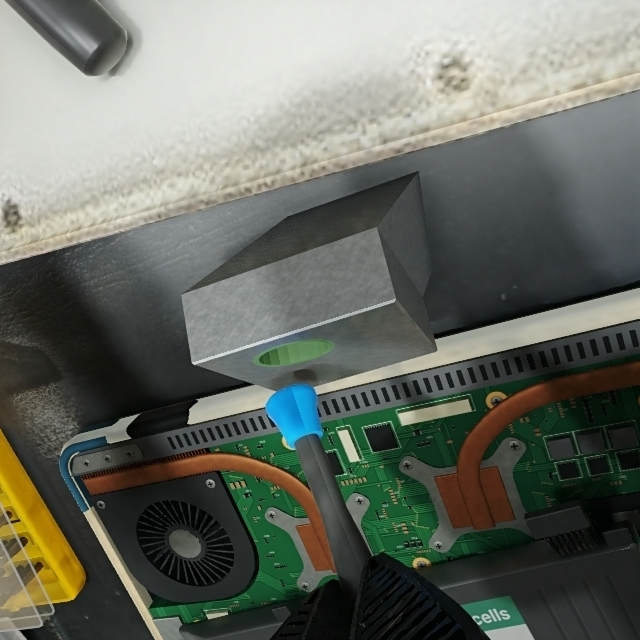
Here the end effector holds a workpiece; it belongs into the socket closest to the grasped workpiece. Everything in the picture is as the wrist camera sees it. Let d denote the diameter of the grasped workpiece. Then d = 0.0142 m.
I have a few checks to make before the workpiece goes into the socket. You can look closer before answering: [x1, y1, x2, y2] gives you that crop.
[30, 270, 390, 630]
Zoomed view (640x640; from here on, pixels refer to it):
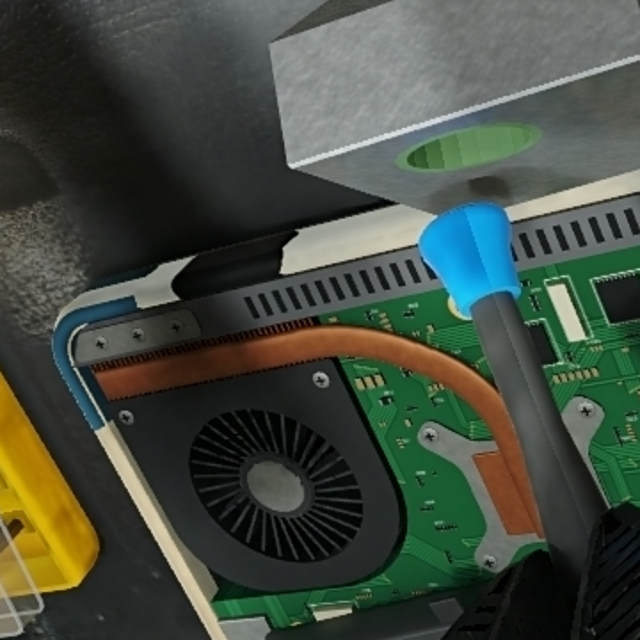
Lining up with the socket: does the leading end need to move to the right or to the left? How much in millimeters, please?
3.6 mm right
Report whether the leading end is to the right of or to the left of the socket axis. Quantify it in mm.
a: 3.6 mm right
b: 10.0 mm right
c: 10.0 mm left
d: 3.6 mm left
d
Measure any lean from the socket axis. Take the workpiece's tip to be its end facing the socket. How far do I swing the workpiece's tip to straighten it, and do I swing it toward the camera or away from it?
13°, toward the camera
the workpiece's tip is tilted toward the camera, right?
no
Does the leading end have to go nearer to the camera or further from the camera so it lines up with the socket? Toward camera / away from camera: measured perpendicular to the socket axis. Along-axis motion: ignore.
Nearer
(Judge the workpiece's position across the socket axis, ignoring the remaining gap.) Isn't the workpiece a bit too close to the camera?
No
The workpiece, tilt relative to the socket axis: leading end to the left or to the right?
Left
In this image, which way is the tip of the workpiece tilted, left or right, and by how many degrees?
Left, 9 degrees
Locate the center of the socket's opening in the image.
(469, 148)
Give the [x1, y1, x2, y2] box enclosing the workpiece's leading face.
[416, 198, 503, 248]
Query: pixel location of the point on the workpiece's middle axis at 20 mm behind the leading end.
(506, 341)
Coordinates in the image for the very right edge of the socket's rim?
(531, 135)
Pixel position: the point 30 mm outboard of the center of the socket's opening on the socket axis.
(512, 353)
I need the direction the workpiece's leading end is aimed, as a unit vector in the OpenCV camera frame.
[-0.36, -0.80, 0.49]
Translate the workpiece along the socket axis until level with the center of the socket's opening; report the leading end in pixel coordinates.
(450, 172)
